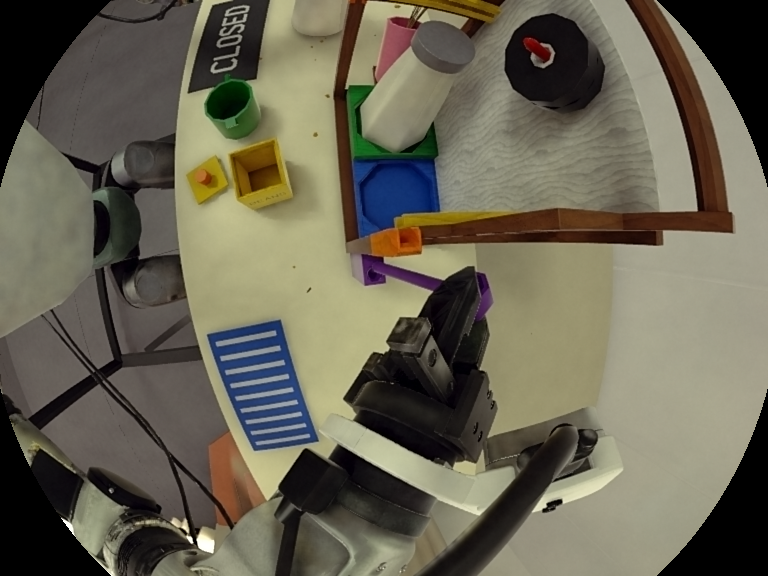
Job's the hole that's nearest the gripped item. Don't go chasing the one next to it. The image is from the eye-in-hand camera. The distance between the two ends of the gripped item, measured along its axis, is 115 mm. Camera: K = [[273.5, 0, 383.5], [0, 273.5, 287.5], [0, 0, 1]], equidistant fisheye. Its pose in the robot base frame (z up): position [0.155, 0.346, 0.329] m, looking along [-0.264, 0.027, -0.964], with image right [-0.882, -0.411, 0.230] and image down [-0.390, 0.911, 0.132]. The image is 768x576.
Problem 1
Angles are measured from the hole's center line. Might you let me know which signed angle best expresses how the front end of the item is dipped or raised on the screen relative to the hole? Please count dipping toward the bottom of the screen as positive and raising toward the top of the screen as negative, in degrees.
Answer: -7°
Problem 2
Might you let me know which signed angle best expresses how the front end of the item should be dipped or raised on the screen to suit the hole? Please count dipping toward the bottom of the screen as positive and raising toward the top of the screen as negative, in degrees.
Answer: +7°
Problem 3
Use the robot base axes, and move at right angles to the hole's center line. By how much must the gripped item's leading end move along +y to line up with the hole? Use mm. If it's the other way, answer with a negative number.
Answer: 6.5
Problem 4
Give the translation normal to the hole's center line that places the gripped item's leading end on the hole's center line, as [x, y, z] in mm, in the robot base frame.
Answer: [-2.7, 6.5, 0.0]
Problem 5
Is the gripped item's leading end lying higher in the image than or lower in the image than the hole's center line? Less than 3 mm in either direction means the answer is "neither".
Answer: Higher
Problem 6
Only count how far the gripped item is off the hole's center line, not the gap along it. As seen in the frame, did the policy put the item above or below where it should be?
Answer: Above
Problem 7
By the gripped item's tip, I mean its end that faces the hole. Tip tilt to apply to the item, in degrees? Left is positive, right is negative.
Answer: -21°
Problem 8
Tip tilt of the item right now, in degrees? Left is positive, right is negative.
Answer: +21°
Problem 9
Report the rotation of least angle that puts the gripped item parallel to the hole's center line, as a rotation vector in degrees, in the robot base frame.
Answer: [-2, 22, 0]
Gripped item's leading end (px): (375, 266)
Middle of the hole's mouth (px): (374, 273)
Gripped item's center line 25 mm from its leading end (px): (392, 271)
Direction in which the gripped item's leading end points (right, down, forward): [-0.56, -0.23, 0.80]
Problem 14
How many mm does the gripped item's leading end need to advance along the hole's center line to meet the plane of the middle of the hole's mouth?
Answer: Unclear when looking along the axis: probably 0 to 11 mm. A side view would settle it.
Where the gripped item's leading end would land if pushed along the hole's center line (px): (374, 265)
